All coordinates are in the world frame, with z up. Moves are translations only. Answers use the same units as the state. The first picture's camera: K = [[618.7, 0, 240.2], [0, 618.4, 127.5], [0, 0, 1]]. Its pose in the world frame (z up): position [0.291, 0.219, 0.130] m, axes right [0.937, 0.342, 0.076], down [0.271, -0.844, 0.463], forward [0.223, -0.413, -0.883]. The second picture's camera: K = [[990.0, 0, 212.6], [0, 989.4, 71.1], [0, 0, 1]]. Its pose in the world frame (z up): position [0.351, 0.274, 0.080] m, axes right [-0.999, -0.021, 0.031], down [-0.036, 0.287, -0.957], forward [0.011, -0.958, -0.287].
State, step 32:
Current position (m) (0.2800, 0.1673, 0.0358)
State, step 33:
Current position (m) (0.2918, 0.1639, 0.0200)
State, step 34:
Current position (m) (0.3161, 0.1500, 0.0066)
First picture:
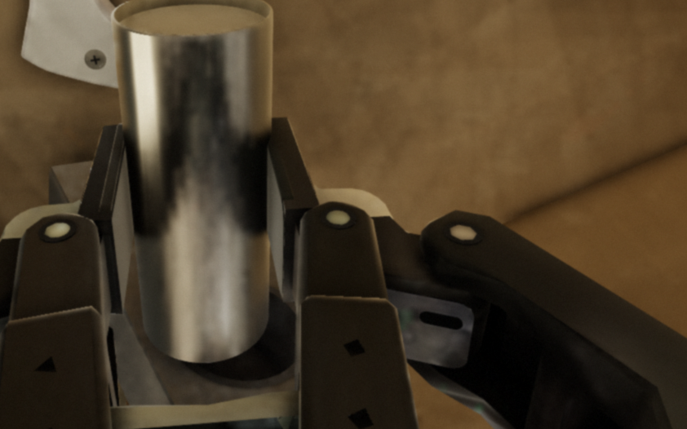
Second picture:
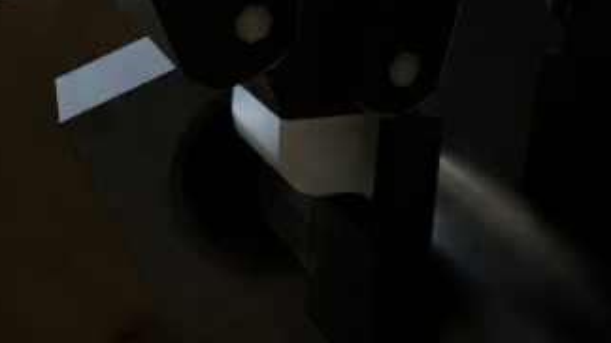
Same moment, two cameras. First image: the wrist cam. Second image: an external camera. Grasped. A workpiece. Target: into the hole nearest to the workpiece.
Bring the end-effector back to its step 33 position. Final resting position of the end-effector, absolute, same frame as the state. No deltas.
(0.2918, 0.1639, 0.0200)

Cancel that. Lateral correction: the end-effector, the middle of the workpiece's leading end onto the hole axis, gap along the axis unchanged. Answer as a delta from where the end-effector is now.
(0.0095, 0.0019, -0.0039)
